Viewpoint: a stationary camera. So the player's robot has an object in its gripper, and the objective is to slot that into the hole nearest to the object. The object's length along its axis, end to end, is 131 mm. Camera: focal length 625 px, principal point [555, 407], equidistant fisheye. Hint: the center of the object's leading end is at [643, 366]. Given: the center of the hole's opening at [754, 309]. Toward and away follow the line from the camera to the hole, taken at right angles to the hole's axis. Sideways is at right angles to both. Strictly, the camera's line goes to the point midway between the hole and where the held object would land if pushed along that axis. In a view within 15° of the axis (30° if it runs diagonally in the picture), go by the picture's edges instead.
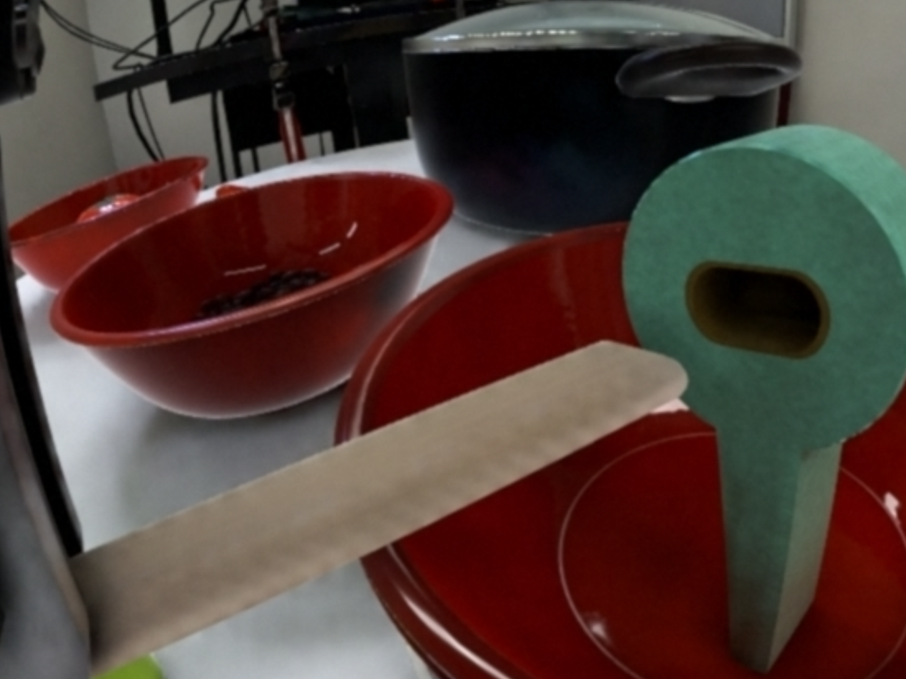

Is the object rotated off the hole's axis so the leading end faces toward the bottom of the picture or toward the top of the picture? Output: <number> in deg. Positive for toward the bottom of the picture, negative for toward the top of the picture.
10

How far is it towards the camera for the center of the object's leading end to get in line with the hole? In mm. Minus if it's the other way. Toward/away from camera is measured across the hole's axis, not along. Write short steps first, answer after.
Leading end at [643, 366], hole at [754, 309]
Gap along the axis ≈ 21.8 mm
Pushed straight in, it lands at [734, 297]
Its miss has a component of 8.2 px further from the camera
Scale that way ≈ 6.26 px/mm
Offset = 8.2 / 6.26 = 1.3 mm
So: 1.3
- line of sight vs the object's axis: 45 degrees
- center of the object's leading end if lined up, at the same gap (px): [666, 382]
